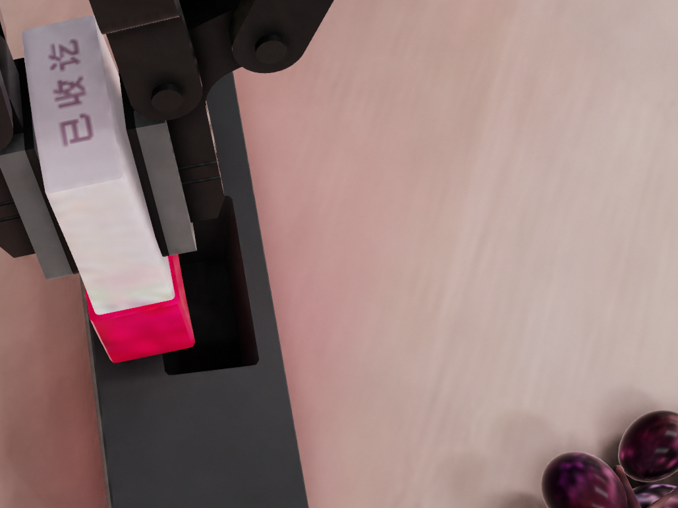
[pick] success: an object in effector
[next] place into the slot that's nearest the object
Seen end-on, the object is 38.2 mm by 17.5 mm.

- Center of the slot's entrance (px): (199, 282)
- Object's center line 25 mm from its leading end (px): (116, 215)
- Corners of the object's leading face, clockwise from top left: (85, 201), (167, 184), (196, 347), (110, 365)
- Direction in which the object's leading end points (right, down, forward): [0.10, 0.42, 0.90]
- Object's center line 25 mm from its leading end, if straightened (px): (139, 213)
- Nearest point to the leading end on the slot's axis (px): (200, 263)
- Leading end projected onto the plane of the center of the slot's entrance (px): (139, 291)

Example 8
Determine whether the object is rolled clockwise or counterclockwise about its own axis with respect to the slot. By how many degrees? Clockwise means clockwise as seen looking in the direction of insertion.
1 degree counterclockwise

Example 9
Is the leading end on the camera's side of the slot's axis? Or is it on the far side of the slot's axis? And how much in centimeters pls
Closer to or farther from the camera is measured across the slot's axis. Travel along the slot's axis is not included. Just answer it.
0.25 cm to the camera's side

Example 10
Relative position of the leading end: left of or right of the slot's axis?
Left

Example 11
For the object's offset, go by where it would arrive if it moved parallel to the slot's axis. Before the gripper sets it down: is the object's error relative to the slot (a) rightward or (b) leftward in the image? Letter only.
b

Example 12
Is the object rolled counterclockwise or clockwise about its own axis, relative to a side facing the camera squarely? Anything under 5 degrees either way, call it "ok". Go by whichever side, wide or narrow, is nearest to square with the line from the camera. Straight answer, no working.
Clockwise

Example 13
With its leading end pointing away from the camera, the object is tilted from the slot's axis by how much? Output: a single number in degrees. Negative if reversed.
1

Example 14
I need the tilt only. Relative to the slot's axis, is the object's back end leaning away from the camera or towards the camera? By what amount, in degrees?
1 degree towards

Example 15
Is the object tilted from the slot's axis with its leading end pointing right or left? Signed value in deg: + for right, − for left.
10

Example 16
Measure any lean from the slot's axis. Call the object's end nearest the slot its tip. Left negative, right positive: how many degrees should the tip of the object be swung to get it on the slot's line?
-10°
